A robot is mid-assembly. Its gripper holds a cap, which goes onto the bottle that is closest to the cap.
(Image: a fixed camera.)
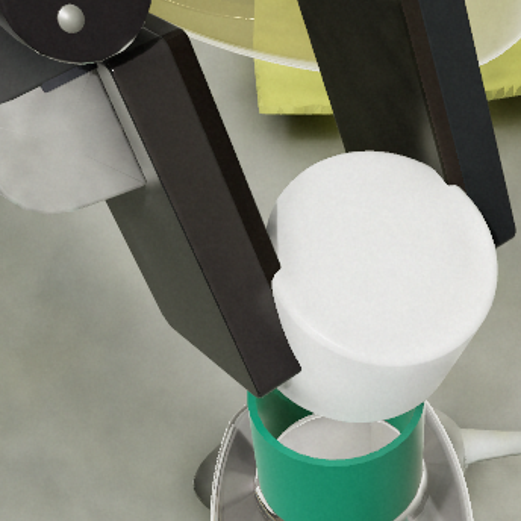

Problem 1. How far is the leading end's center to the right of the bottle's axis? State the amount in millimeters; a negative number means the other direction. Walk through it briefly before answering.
Leading end at (353, 322), bottle at (337, 393)
Gap along the axis ≈ 9.5 mm
Pushed straight on, it lands at (355, 375)
Its miss has a component of 19.0 px right
Scale that way ≈ 8.77 px/mm
Offset = 19.0 / 8.77 = 2.2 mm
Answer: +2.2
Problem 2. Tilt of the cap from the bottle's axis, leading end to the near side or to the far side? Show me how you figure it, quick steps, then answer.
Leading end at (353, 322)
10 mm back along its center line: (370, 286)
If it were straight, that would be at (351, 260)
The difference has a component of 21.9 px to the near side
At about 7.17 px/mm, that's 21.9 / 7.17 = 3.1 mm
Its rear end leans asin(3.1 / 10) = 18° that way, so its leading end points to the far side
Answer: far side
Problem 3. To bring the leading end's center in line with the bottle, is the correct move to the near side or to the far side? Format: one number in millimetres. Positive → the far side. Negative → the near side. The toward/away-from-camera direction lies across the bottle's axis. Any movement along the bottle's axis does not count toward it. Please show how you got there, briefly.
Leading end at (353, 322), bottle at (337, 393)
Gap along the axis ≈ 9.5 mm
Pushed straight on, it lands at (355, 375)
Its miss has a component of 17.6 px to the far side
Scale that way ≈ 6.85 px/mm
Offset = 17.6 / 6.85 = 2.6 mm
Answer: -2.6
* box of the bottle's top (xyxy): [246, 325, 425, 466]
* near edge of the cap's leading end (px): (351, 423)
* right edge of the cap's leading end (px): (456, 327)
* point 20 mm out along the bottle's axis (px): (331, 276)
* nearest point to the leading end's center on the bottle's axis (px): (334, 341)
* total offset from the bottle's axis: 3.4 mm
